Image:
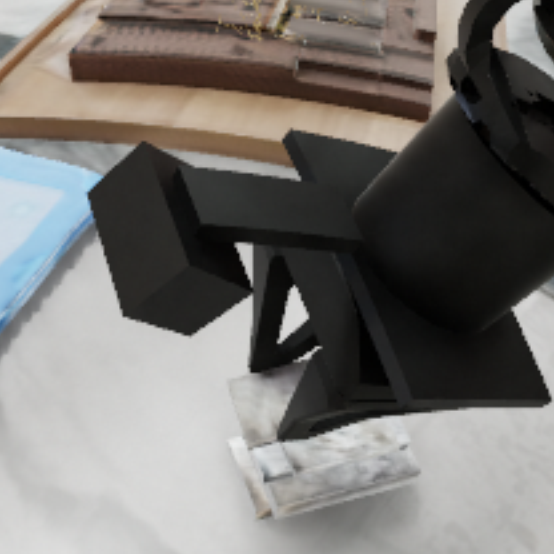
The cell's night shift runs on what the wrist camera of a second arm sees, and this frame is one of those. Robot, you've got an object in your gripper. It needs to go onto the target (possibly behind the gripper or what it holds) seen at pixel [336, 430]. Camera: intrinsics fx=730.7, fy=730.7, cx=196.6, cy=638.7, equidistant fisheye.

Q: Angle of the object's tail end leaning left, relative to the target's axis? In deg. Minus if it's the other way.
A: +2
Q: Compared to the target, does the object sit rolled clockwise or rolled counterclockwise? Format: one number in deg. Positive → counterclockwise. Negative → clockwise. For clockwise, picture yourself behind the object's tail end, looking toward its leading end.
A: -3
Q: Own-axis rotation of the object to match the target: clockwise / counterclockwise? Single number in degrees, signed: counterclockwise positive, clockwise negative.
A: +3
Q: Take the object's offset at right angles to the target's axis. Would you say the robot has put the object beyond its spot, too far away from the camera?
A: No
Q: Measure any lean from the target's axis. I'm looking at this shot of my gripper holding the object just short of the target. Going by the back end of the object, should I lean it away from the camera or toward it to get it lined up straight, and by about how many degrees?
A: Away from the camera, 15°
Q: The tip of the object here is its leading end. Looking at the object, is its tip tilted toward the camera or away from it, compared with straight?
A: away
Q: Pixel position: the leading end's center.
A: [281, 406]
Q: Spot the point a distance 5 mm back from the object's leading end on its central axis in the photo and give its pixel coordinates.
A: [281, 402]
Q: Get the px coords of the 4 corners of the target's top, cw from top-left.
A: [270, 415], [373, 392], [401, 446], [295, 472]
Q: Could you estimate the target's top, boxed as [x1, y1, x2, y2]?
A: [270, 392, 401, 472]
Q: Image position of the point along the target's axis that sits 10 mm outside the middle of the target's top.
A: [339, 417]
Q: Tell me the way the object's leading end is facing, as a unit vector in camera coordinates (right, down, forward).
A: [0.12, 0.07, 0.99]
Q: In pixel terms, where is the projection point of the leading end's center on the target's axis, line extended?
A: [344, 395]
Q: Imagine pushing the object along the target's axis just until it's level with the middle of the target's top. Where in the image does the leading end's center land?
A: [277, 441]
